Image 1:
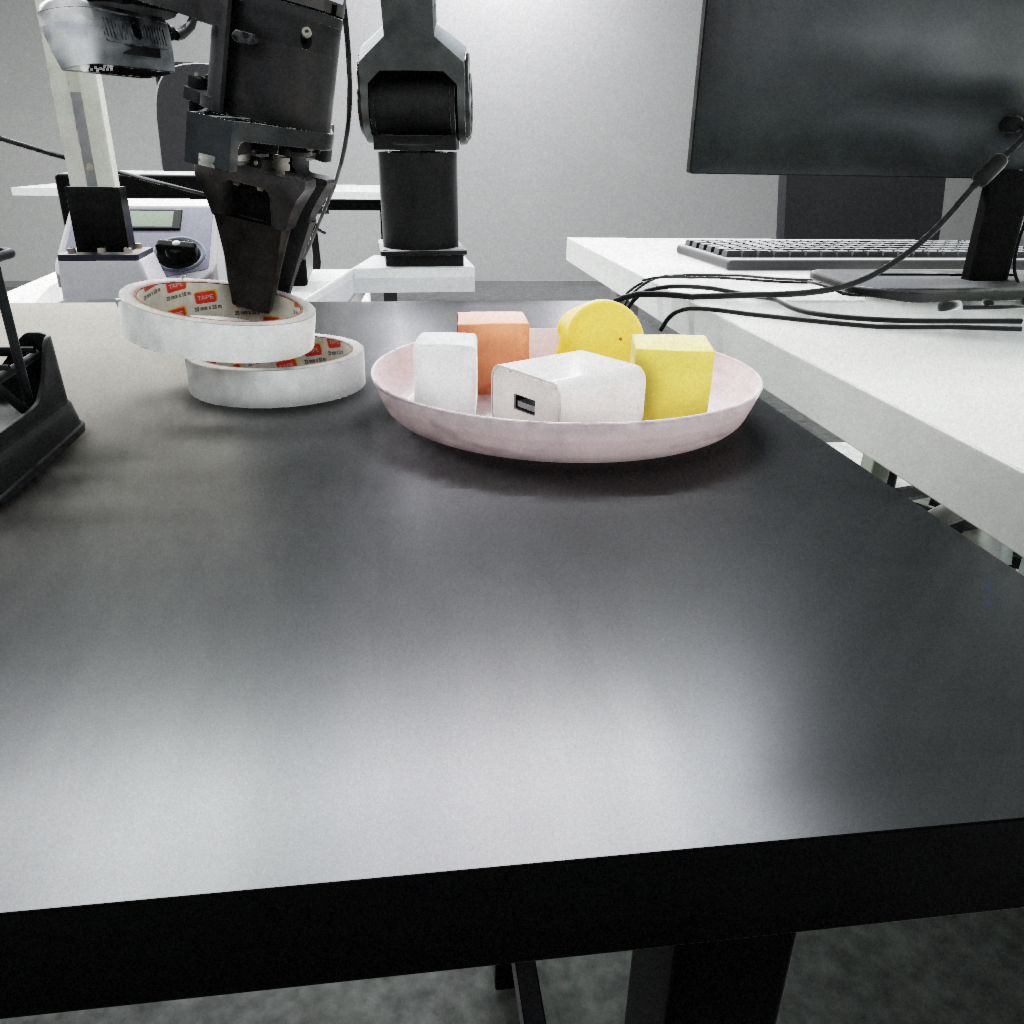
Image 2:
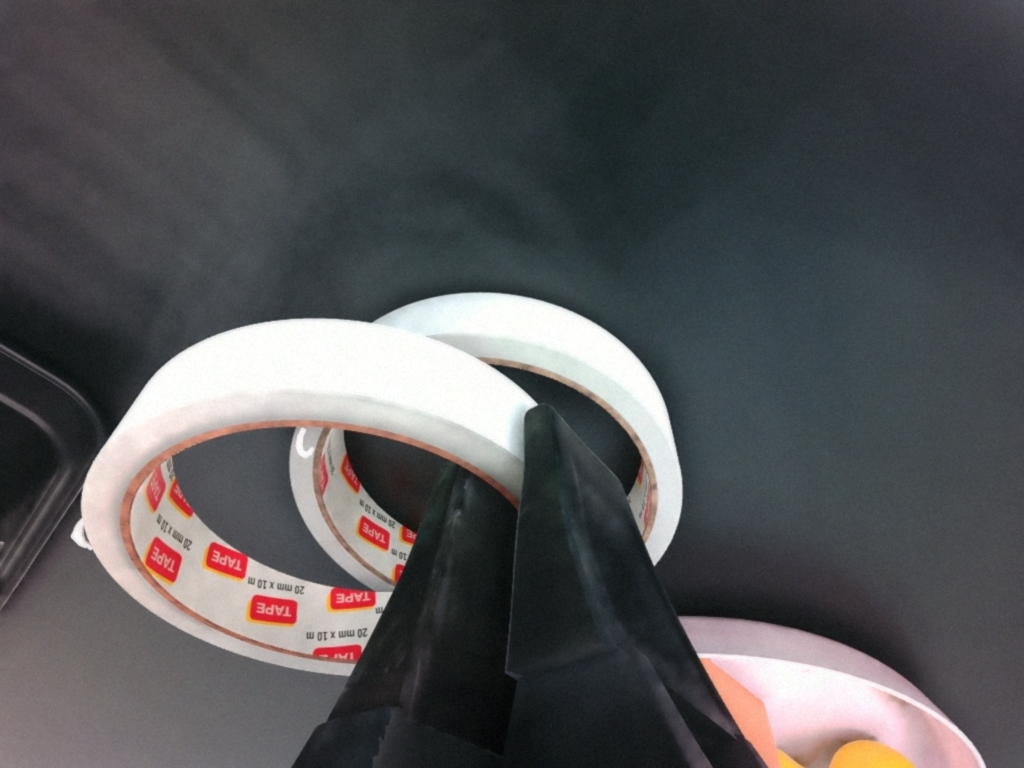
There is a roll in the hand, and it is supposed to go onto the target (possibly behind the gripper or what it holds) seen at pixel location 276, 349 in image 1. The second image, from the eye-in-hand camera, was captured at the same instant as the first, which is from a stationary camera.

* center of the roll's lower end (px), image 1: (220, 335)
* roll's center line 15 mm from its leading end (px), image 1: (221, 306)
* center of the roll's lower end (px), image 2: (360, 495)
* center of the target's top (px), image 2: (482, 504)
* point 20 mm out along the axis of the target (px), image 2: (470, 573)
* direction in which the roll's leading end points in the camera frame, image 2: [0.01, -0.65, 0.76]
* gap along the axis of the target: 9.3 mm
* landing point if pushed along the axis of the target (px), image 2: (371, 466)
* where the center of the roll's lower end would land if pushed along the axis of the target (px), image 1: (223, 354)

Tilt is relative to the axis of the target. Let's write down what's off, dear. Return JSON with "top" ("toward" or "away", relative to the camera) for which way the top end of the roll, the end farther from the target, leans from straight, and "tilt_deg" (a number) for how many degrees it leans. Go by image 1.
{"top": "toward", "tilt_deg": 4}

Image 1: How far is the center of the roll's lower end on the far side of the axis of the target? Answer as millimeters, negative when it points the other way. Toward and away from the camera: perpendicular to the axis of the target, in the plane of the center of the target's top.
-4.8

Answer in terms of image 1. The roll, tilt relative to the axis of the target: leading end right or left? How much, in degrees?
7° left

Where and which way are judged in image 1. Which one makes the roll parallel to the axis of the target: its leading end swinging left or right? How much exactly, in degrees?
7° right

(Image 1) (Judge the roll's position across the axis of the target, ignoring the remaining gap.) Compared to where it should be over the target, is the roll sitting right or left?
left

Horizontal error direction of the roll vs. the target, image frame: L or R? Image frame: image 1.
L

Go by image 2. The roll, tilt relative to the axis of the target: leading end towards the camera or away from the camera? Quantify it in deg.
6° towards
